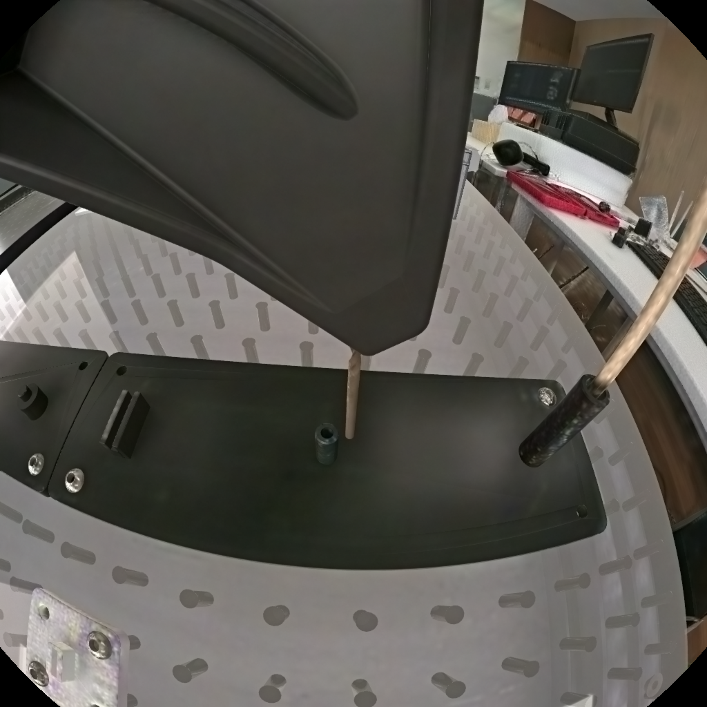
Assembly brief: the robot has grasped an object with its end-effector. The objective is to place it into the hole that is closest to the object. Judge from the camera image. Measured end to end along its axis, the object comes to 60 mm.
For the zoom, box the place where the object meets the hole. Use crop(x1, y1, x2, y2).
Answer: crop(290, 380, 390, 480)
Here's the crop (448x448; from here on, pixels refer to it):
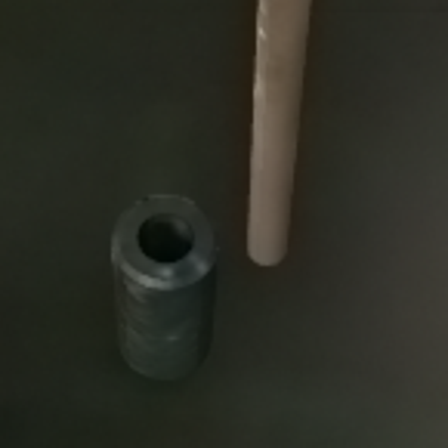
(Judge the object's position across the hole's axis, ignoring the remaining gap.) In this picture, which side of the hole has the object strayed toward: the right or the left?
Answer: It has strayed toward the right.
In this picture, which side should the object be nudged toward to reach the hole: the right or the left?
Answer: It should be nudged toward the left.
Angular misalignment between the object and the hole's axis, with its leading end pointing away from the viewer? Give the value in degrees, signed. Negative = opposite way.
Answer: 2
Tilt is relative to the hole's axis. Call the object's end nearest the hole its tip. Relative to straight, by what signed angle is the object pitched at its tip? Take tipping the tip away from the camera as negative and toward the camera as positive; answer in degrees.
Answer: -2°
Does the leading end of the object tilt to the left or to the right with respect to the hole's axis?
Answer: Right
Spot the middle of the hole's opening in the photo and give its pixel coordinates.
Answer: (165, 237)
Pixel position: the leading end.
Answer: (266, 249)
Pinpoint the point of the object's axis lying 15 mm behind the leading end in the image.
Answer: (275, 120)
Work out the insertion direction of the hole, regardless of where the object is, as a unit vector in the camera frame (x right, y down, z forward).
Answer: [-0.07, 0.67, 0.74]
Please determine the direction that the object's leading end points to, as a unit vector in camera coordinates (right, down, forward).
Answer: [-0.04, 0.65, 0.76]
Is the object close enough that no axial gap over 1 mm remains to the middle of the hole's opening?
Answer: Yes
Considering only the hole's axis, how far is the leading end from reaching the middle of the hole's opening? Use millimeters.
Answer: 0.3 mm
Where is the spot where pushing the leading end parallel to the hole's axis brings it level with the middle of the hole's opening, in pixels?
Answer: (266, 252)
